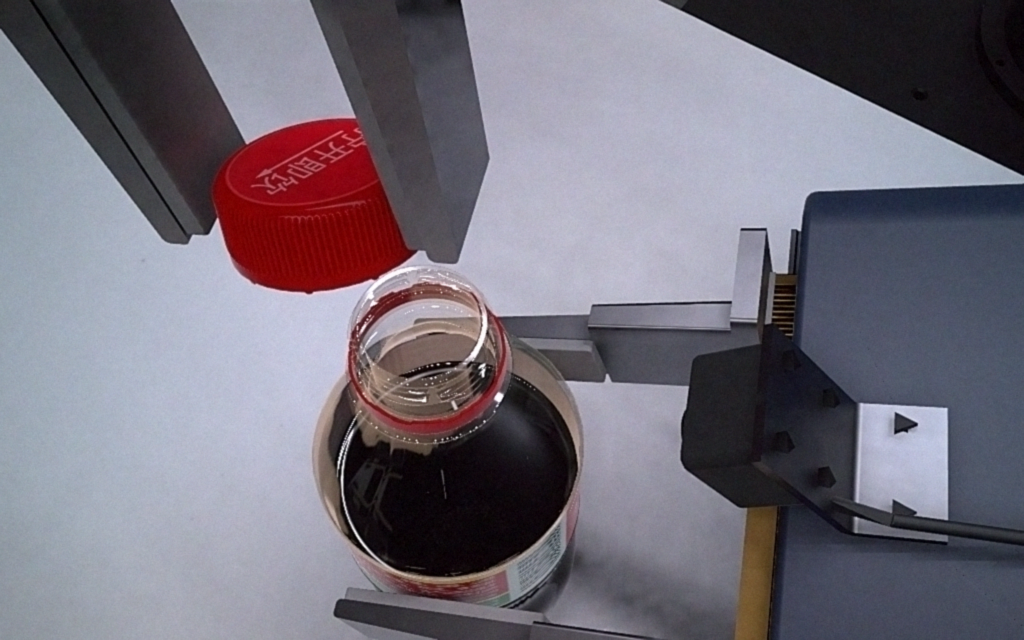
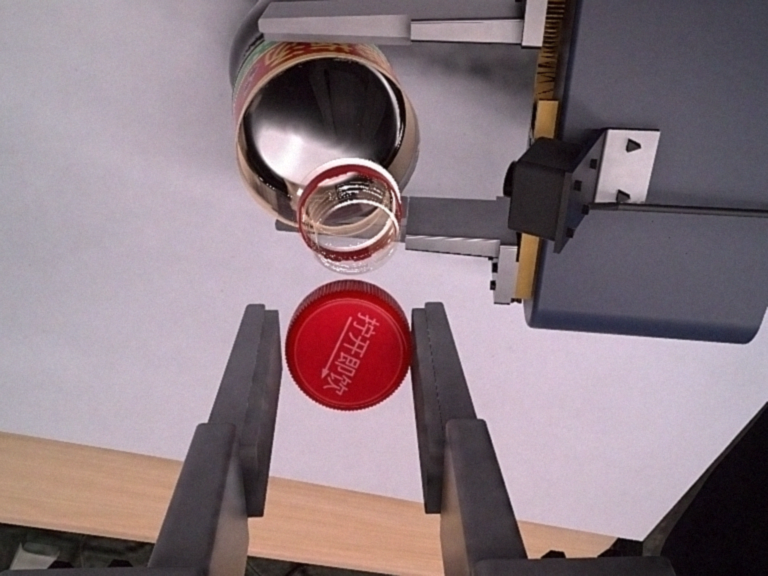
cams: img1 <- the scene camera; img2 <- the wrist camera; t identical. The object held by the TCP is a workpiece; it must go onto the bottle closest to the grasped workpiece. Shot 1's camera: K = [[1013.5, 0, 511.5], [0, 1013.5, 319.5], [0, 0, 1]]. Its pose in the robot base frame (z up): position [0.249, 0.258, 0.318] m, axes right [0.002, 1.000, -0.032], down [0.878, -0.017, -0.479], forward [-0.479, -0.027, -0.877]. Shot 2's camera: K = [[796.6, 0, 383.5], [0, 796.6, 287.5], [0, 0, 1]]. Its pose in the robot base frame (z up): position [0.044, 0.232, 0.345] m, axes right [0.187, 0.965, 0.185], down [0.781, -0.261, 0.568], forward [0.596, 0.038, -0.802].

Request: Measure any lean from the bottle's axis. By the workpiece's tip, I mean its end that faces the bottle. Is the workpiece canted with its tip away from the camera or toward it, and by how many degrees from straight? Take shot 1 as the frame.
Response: Tip toward the camera, 24.5°
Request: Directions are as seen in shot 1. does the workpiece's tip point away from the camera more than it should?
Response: no
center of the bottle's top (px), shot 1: [419, 323]
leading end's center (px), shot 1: [333, 236]
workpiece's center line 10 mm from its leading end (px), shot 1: [318, 175]
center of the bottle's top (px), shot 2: [356, 238]
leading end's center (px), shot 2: [349, 338]
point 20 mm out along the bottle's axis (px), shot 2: [368, 278]
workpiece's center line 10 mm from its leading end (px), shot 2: [348, 350]
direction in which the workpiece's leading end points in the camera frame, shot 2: [-0.03, -0.21, 0.98]
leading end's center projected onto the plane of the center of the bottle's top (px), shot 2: [330, 259]
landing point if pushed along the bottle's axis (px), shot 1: [370, 346]
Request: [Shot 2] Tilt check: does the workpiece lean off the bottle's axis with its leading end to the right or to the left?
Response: right
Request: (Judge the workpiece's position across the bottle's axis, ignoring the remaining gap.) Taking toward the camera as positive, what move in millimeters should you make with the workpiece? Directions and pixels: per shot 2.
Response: 4.6 mm
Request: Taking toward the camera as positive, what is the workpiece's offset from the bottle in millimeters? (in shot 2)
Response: -4.6 mm
